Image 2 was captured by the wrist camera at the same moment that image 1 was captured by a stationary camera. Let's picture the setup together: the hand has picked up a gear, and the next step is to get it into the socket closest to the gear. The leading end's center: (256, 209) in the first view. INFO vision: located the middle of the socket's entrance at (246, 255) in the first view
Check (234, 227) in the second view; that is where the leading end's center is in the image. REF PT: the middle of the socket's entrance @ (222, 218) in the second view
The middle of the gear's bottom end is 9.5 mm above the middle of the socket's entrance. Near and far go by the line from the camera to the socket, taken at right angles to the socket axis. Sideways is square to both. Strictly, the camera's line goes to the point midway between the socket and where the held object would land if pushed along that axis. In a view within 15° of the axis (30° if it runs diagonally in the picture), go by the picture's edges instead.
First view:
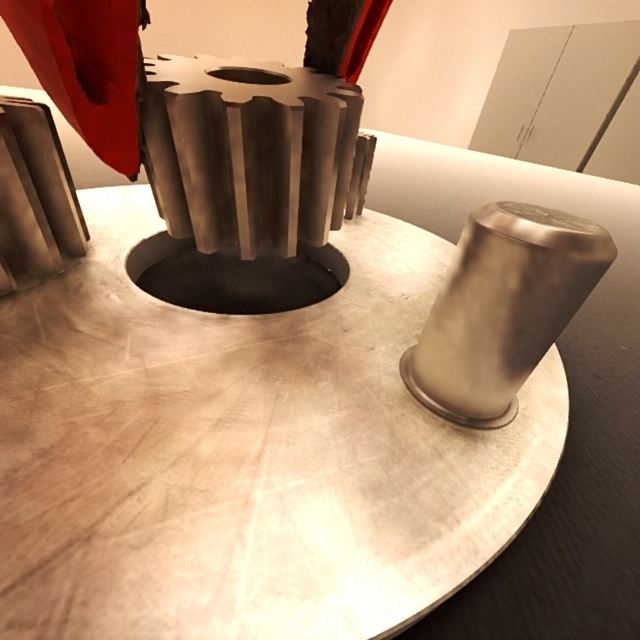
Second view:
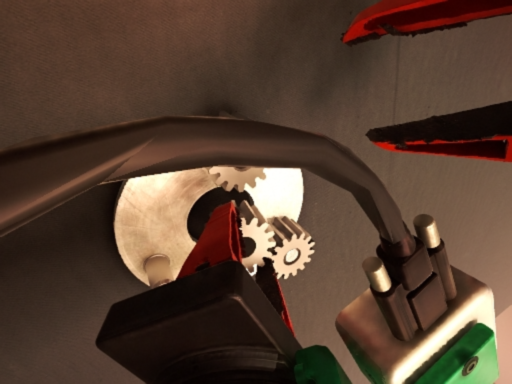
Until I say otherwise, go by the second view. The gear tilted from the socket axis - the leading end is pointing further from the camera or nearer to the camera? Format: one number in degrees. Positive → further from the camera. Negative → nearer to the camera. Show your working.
If it were straight, the gear would be seen about 41° from end-on
It's seen about 32° from end-on
Its back end leans 41 - 32 = 9° nearer to the camera, so its leading end points further from the camera
Answer: 9

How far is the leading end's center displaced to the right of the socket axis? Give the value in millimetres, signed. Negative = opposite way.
2.6

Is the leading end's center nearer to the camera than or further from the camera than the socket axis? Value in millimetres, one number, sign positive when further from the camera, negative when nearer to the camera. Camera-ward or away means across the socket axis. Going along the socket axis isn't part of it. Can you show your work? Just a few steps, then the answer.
The second view: leading end at (234, 227), socket at (222, 218)
The first view: leading end at (256, 209), socket at (246, 255)
Let g be the gap along the axis, d the offset away from the second view's camera, and s the offset to the right in the second view
s ≈ 2.6 mm
In the second view it looks 9.9 mm out along the axis: 0.62 g + 0.79 d - 0.01 s = 9.9
In the first view it looks 10.8 mm out along the axis: 0.91 g + 0.25 d + 0.32 s = 10.8
Solving: g = 9.6 mm, d = 5.1 mm
Answer: 5.1
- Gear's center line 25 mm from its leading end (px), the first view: (249, 79)
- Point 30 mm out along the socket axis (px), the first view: (244, 105)
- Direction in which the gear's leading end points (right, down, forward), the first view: [-0.10, 0.69, 0.72]
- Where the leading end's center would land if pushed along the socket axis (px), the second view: (229, 220)
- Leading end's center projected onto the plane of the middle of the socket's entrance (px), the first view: (255, 246)
